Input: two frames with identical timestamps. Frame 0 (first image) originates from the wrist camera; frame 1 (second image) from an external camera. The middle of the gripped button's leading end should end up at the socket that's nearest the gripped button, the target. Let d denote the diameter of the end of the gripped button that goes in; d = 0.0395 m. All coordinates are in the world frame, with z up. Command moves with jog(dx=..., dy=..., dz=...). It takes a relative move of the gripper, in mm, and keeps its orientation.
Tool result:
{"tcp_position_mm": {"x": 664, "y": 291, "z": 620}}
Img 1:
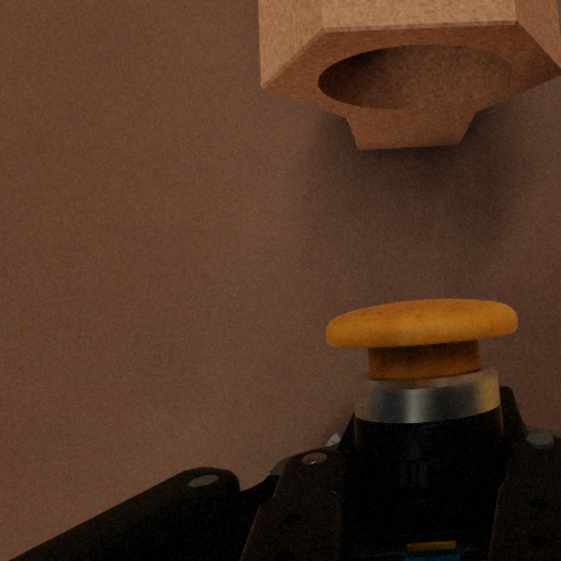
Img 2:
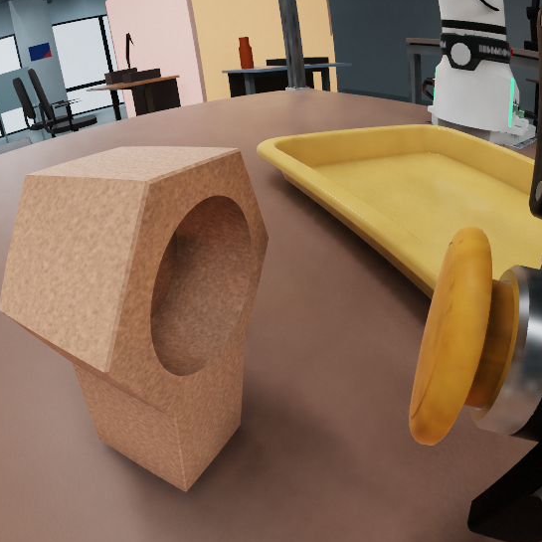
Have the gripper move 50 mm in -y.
jog(dx=0, dy=-50, dz=0)
